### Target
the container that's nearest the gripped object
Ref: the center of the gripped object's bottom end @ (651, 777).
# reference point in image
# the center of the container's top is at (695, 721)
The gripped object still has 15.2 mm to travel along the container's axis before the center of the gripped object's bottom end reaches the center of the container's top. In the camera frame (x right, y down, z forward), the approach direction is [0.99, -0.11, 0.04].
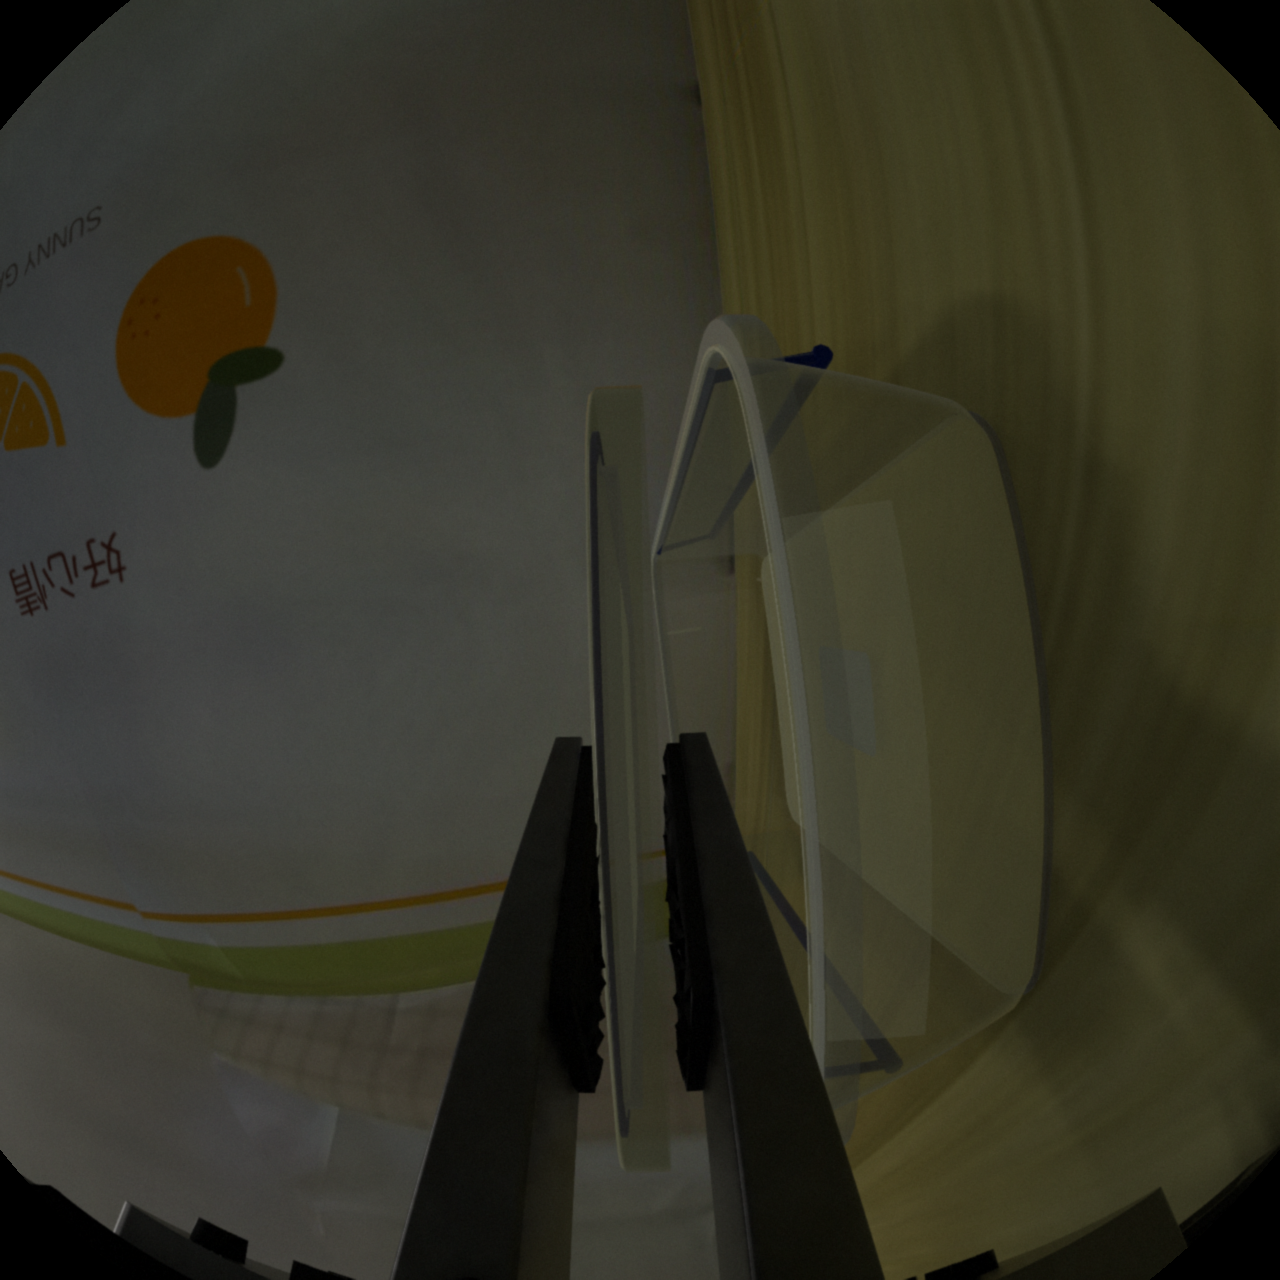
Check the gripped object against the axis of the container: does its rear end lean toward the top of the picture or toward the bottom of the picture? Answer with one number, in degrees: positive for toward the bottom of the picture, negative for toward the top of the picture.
-5
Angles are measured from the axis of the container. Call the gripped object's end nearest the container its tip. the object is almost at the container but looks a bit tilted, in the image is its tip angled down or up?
its tip is angled down.
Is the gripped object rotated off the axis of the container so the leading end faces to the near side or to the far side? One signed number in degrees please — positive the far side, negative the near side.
-1
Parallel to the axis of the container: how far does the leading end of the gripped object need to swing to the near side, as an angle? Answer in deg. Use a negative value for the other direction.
-1
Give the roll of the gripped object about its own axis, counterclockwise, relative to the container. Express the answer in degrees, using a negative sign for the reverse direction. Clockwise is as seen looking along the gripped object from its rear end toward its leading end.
5
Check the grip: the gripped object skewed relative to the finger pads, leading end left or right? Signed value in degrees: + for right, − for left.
90
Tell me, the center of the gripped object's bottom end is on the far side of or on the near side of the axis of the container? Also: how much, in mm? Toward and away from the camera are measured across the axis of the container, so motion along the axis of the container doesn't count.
Can't tell exactly from this view: somewhere between 9.0 mm to the near side and 2.0 mm to the far side. I'd look again from closer, or from another side.
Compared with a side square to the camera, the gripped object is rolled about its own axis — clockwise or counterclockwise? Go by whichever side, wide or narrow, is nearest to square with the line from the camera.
clockwise
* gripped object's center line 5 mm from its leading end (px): (634, 778)
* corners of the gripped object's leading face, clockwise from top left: (640, 336), (673, 1234), (654, 909), (642, 604)
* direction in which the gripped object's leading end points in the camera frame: [1.00, -0.04, 0.00]
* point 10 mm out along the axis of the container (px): (662, 725)
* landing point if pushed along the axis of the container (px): (701, 771)
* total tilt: 5°
